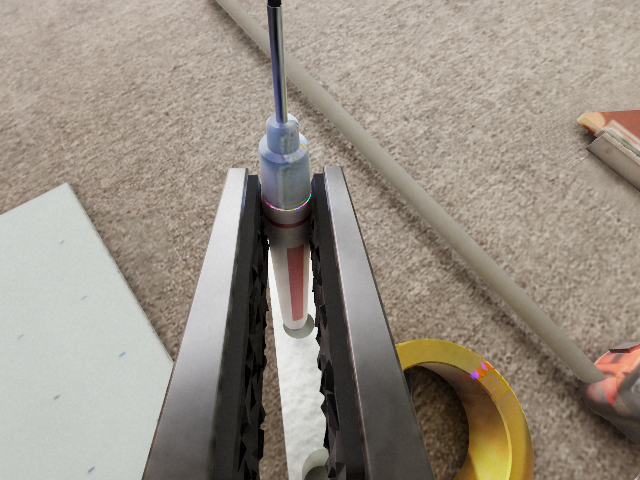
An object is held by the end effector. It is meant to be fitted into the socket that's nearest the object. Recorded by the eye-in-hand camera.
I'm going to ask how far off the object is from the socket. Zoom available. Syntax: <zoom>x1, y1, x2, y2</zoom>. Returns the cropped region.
<zoom>210, 220, 350, 360</zoom>
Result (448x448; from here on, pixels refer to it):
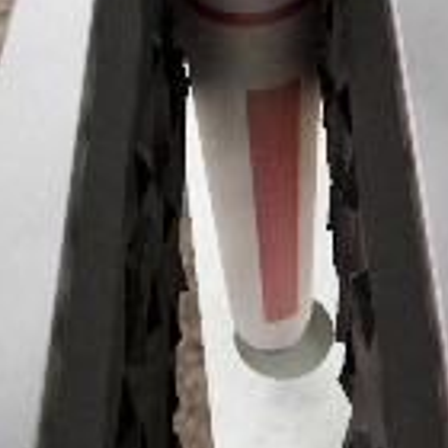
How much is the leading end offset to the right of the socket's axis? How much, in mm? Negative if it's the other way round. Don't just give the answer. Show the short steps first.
Leading end at (272, 332), socket at (284, 333)
Gap along the axis ≈ 1.1 mm
Pushed straight in, it lands at (272, 336)
Its miss has a component of 11.6 px left
Scale that way ≈ 7.18 px/mm
Offset = 11.6 / 7.18 = 1.6 mm
So: -1.6
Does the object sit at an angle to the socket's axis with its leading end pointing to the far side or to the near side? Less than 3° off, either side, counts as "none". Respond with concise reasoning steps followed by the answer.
If it were straight, the object would be seen about 31° from end-on
It's seen about 17° from end-on
Its back end leans 31 - 17 = 14° to the near side, so its leading end points to the far side
So: Far side
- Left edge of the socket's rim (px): (233, 336)
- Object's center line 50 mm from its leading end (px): (262, 179)
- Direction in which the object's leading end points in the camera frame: [-0.05, 0.52, 0.85]
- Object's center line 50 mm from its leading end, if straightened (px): (260, 80)
